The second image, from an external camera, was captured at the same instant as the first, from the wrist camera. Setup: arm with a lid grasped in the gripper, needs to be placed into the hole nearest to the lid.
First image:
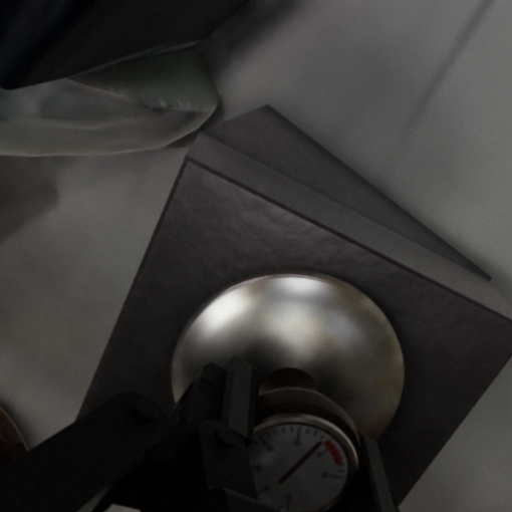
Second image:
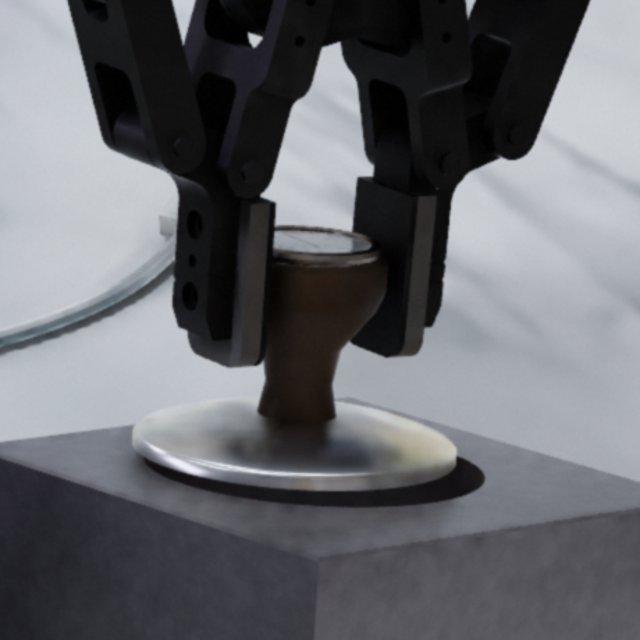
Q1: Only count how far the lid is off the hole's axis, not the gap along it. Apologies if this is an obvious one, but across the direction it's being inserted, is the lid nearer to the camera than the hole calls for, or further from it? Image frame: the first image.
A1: nearer
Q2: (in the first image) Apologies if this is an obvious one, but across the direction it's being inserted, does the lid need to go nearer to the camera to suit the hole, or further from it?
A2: further
